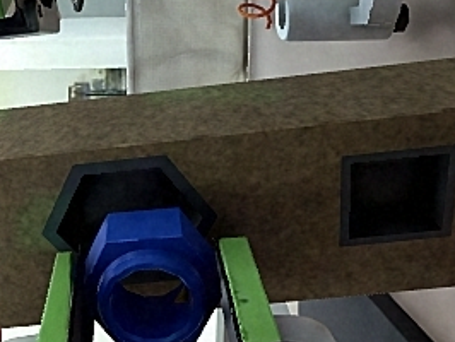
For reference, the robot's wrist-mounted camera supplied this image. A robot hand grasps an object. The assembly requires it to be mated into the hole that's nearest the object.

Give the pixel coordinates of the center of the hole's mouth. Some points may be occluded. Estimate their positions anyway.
(128, 225)
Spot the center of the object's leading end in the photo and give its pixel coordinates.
(149, 262)
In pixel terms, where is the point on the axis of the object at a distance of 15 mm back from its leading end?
(151, 304)
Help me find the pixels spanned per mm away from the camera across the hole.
2.6
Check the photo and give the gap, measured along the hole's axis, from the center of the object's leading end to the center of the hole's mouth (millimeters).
12 mm
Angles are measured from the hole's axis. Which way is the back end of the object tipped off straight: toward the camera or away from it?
The back end is tipped toward the camera.
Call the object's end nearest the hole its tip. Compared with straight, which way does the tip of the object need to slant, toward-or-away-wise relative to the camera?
Toward the camera
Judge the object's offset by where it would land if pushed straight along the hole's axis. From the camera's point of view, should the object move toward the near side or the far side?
Toward the near side.
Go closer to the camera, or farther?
Closer.
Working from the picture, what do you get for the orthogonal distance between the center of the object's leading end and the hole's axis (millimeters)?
6 mm
